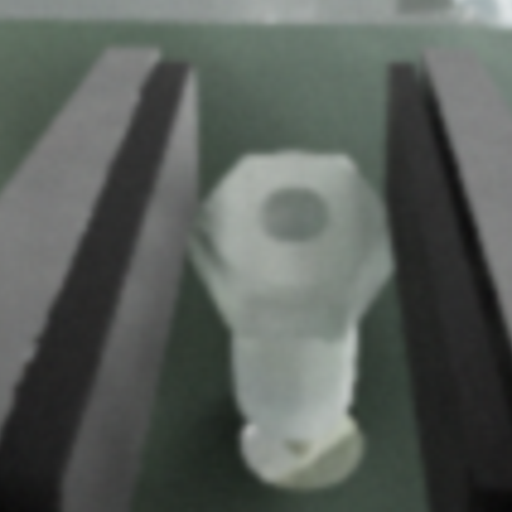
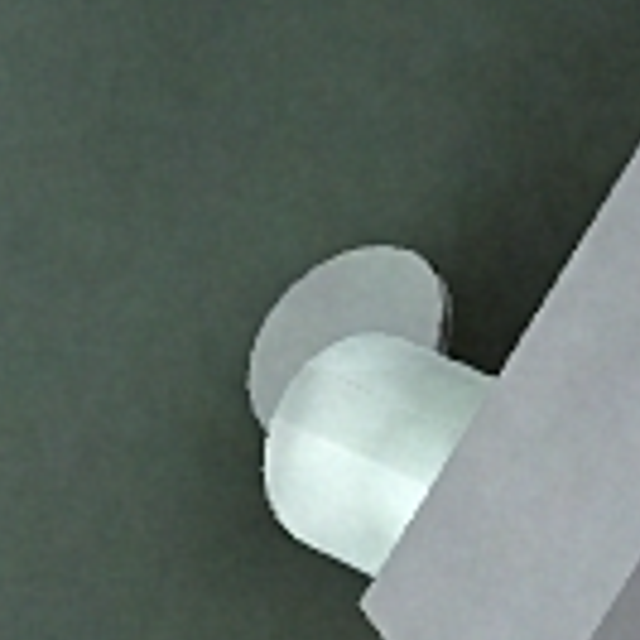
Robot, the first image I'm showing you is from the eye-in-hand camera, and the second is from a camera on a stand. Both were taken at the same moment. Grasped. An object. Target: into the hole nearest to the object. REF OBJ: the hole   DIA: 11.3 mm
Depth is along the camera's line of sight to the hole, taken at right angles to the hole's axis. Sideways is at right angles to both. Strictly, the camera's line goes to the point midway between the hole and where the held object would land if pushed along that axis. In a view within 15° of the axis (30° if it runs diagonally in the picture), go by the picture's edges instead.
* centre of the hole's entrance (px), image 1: [302, 438]
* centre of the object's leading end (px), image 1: [293, 389]
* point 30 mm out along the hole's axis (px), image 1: [304, 158]
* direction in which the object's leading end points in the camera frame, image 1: [0.00, 0.78, 0.62]
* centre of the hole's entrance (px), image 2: [350, 348]
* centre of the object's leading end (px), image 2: [347, 438]
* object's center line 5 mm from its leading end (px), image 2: [409, 466]
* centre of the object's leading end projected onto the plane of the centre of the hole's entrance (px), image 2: [326, 417]
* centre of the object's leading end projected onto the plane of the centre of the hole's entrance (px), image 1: [293, 407]

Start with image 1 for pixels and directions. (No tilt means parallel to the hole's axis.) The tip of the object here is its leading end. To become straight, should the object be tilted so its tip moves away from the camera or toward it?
It should be tilted so its tip moves toward the camera.

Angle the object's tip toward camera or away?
toward

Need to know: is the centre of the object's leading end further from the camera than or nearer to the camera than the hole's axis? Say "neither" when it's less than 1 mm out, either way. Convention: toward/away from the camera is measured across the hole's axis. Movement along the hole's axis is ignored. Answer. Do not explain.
further

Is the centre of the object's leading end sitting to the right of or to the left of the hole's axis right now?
left
